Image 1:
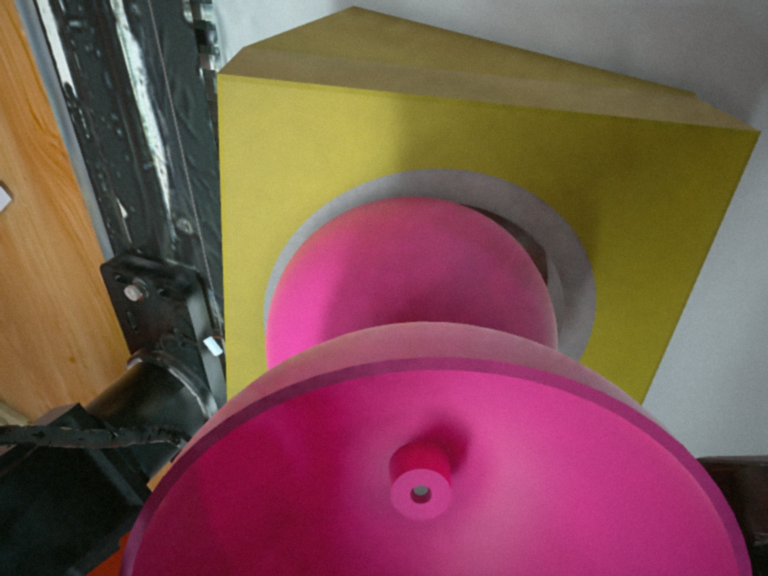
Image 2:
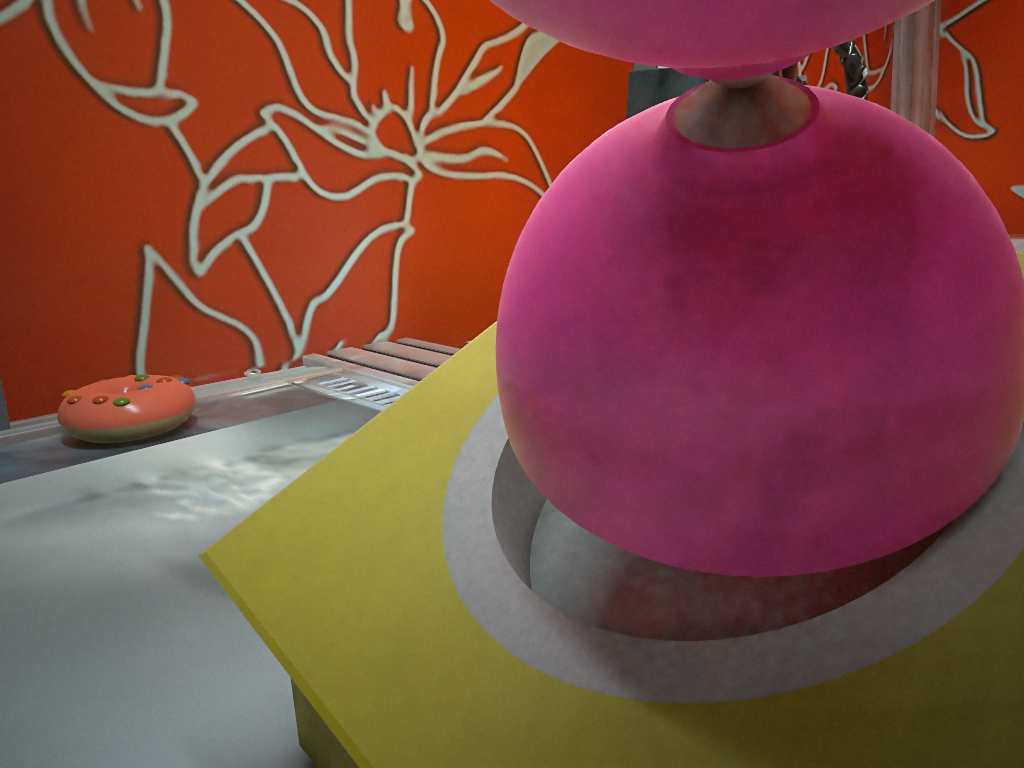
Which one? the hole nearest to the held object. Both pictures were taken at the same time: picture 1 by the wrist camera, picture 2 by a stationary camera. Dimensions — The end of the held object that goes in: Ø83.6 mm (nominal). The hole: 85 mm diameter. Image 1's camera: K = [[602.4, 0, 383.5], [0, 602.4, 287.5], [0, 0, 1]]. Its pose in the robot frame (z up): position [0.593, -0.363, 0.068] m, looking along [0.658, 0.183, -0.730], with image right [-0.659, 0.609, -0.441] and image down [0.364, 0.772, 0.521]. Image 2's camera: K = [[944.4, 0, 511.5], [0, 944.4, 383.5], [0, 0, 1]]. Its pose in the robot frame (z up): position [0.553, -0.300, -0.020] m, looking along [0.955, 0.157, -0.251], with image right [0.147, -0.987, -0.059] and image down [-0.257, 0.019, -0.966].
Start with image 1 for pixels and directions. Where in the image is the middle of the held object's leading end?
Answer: [409, 336]
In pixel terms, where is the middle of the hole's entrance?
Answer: [429, 326]
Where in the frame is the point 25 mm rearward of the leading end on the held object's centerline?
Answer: [412, 374]
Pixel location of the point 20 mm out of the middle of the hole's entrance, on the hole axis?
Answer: [436, 366]
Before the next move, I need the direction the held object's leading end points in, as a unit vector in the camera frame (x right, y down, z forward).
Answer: [0.01, -0.31, 0.95]
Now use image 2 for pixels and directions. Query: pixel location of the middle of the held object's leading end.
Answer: [746, 365]
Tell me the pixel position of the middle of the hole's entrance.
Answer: [716, 435]
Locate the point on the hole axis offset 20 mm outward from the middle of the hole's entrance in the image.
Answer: [686, 347]
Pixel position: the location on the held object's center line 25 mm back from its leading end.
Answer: [743, 245]
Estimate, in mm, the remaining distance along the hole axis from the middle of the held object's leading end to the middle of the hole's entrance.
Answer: 11 mm
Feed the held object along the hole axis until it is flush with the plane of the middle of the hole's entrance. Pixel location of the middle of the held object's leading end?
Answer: [761, 414]
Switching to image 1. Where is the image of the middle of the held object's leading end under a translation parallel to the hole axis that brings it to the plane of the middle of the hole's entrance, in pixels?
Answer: [407, 315]
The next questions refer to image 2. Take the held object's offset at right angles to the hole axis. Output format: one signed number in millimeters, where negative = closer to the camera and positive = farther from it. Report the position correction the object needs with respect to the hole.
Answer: -2
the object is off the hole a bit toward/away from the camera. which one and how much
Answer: away, 2 mm
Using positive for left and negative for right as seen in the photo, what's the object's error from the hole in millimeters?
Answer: -8 mm
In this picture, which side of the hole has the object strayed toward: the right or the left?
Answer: It has strayed toward the right.
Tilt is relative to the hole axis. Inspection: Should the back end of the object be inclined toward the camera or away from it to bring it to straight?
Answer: The back end should be inclined 8° away from the camera.
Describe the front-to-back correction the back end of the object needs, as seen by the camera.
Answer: Leaning away from the camera
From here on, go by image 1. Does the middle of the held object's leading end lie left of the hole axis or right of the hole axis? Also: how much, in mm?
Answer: left, 7 mm
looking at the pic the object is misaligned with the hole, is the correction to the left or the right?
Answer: to the right
